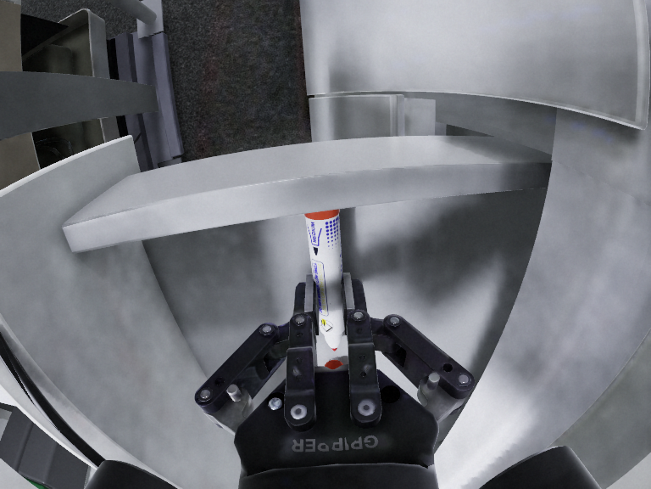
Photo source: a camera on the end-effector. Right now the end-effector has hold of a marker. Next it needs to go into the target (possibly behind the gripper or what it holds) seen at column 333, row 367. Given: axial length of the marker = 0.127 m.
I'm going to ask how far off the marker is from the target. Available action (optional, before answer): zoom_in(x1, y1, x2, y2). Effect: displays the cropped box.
zoom_in(290, 300, 390, 400)
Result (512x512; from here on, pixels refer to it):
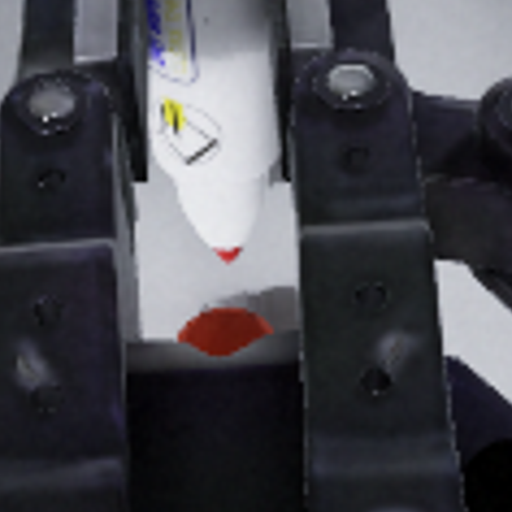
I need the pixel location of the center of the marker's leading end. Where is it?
[229, 261]
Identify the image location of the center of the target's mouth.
[225, 345]
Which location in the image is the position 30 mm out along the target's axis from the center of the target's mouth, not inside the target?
[215, 233]
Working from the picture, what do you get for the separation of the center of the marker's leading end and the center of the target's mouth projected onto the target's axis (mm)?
26 mm
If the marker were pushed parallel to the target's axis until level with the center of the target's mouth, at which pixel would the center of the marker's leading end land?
[237, 355]
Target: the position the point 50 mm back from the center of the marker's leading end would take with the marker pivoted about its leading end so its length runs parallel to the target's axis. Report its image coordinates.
[210, 25]
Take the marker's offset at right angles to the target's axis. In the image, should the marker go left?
Yes
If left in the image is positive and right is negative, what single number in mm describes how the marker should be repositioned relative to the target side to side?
+2 mm
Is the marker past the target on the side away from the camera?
No
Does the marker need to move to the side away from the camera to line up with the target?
Yes
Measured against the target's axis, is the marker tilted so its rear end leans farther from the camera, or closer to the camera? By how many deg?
closer, 1°
